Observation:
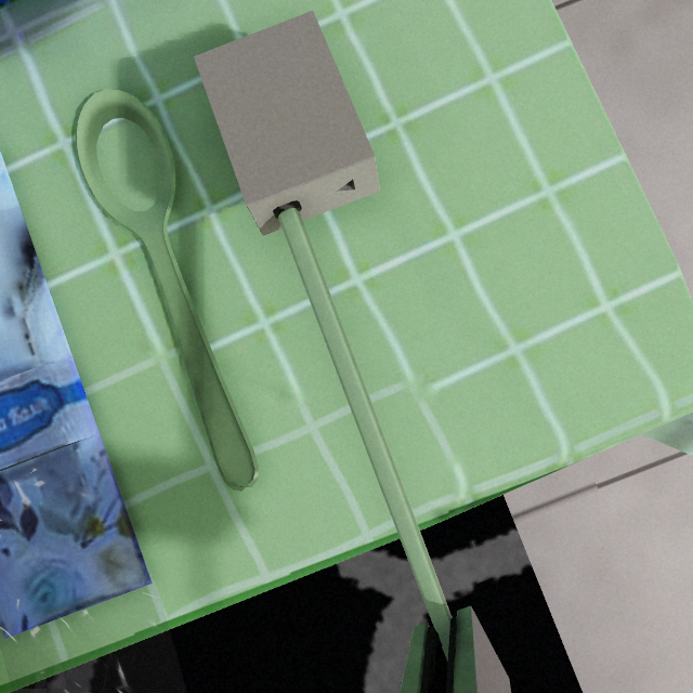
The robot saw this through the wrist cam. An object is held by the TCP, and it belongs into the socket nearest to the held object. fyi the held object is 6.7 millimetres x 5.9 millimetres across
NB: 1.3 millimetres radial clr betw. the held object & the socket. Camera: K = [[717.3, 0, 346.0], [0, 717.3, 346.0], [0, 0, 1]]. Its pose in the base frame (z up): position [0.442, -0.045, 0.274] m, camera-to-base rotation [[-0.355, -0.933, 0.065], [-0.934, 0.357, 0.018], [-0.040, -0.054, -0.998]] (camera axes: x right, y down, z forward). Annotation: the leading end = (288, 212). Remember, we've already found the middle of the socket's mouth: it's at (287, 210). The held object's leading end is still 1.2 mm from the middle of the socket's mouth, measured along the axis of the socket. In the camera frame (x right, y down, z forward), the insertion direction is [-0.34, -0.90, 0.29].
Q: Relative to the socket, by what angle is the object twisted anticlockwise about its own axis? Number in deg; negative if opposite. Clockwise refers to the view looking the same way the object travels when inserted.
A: 13
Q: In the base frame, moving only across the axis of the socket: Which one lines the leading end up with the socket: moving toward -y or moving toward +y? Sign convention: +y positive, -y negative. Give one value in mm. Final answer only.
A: 0
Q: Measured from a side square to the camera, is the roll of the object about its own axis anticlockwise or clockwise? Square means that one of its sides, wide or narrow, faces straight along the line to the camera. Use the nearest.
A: Anticlockwise
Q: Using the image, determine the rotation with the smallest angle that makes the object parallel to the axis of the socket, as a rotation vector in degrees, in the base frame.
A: [0, -4, 0]
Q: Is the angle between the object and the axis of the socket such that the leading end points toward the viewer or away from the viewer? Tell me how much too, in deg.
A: 4 deg away
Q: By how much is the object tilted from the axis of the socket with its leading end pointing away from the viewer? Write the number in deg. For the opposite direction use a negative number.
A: 4
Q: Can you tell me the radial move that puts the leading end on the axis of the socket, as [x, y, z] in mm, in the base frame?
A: [-0.1, -0.1, -0.3]
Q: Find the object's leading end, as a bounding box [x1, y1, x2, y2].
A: [275, 204, 300, 221]
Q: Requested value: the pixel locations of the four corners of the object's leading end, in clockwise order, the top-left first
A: (275, 214), (293, 204), (300, 211), (283, 221)
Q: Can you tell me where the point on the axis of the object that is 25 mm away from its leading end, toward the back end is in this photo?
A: (312, 277)
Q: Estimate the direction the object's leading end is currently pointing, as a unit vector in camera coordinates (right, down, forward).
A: [-0.34, -0.88, 0.35]
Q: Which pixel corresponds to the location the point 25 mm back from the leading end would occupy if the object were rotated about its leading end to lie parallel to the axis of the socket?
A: (312, 279)
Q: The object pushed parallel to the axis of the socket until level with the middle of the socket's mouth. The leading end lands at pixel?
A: (287, 209)
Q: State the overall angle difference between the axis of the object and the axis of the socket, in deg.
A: 4
